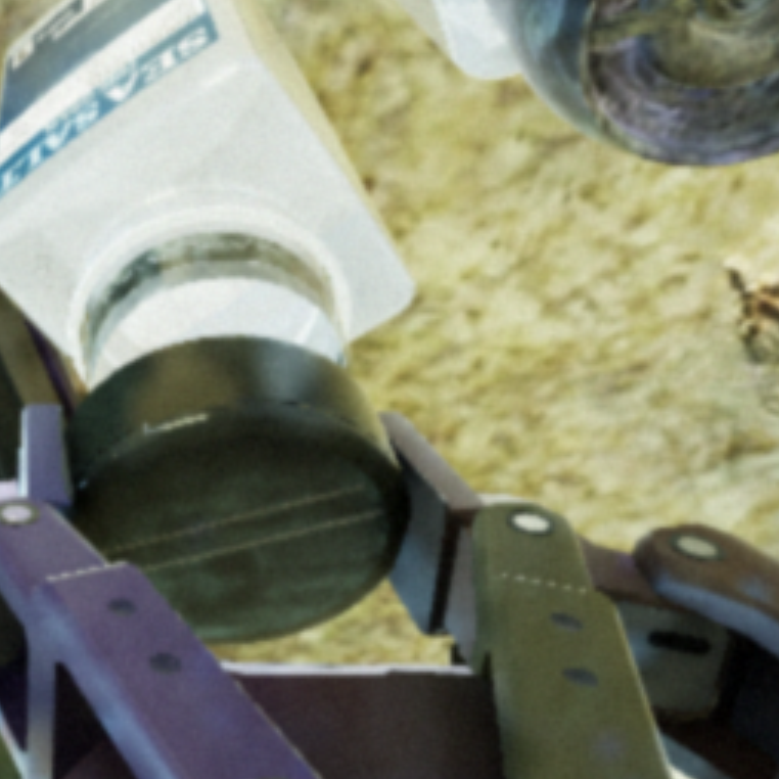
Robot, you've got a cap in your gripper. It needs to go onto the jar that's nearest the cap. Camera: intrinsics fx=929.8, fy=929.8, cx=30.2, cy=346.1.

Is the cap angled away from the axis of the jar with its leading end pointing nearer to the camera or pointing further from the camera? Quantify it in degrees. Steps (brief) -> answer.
If it were straight, the cap would be seen about 44° from end-on
It's seen about 45° from end-on
Its back end leans 45 - 44 = 1° further from the camera, so its leading end points nearer to the camera
Answer: 1° nearer
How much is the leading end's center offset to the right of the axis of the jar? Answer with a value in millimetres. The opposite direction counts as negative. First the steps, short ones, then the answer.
Leading end at [216, 459], jar at [217, 381]
Gap along the axis ≈ 17.8 mm
Pushed straight on, it lands at [204, 393]
Its miss has a component of 14.9 px to the left
Scale that way ≈ 5.42 px/mm
Offset = 14.9 / 5.42 = 2.7 mm
Answer: -2.7
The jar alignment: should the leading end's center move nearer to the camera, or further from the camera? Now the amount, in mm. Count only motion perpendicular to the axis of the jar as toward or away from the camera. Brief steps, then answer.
Leading end at [216, 459], jar at [217, 381]
Gap along the axis ≈ 17.8 mm
Pushed straight on, it lands at [204, 393]
Its miss has a component of 9.5 px further from the camera
Scale that way ≈ 4.09 px/mm
Offset = 9.5 / 4.09 = 2.3 mm
Answer: 2.3 mm nearer
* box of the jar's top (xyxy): [87, 271, 352, 474]
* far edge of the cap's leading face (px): [236, 560]
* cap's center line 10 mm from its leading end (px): [225, 501]
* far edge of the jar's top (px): [234, 473]
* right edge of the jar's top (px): [353, 357]
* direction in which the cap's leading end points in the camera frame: [0.02, -0.61, 0.80]
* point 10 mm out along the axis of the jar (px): [224, 416]
